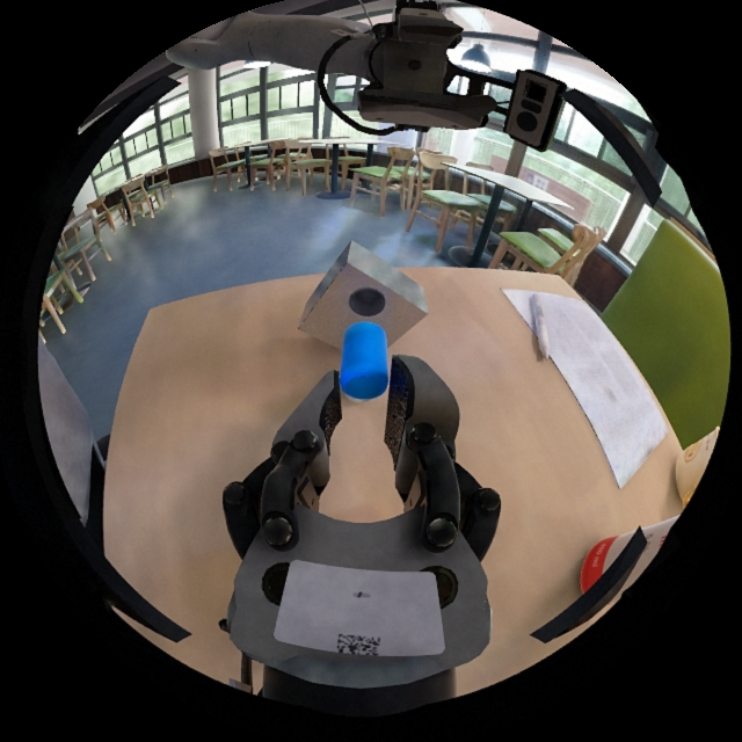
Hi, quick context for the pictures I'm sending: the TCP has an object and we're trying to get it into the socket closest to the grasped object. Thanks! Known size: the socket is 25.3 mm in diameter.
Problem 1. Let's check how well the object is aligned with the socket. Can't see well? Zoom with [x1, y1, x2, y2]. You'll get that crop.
[250, 240, 450, 440]
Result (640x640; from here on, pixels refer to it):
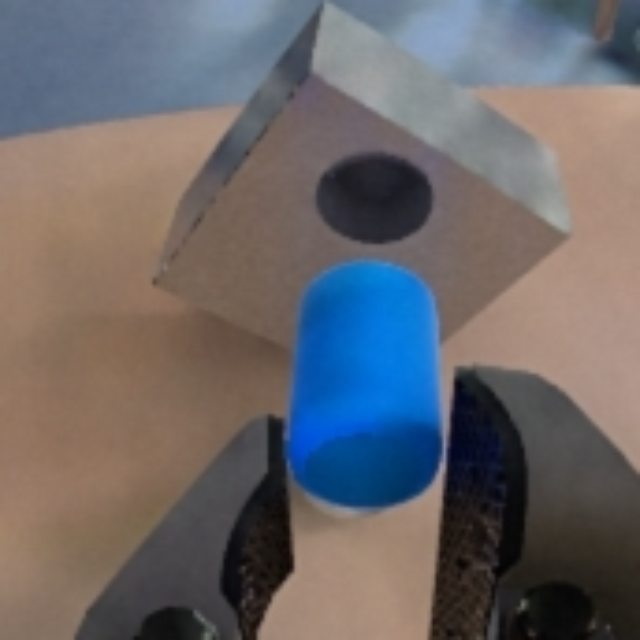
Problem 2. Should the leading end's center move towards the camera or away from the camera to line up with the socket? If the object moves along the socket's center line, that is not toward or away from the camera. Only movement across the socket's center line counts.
away
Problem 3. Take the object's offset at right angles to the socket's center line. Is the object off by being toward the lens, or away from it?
Toward the lens, 3 mm.
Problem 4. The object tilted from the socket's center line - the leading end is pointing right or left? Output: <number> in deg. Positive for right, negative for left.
-1
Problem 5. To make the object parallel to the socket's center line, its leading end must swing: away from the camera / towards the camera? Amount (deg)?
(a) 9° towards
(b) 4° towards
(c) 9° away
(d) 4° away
b
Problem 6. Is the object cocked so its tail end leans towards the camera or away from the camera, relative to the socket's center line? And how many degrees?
towards, 4°
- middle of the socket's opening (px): (374, 200)
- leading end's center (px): (368, 314)
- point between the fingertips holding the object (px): (367, 430)
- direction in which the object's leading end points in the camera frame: [0.00, -0.75, 0.66]
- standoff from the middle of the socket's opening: 38 mm
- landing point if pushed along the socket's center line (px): (375, 187)
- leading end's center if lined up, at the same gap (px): (366, 327)
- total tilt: 5°
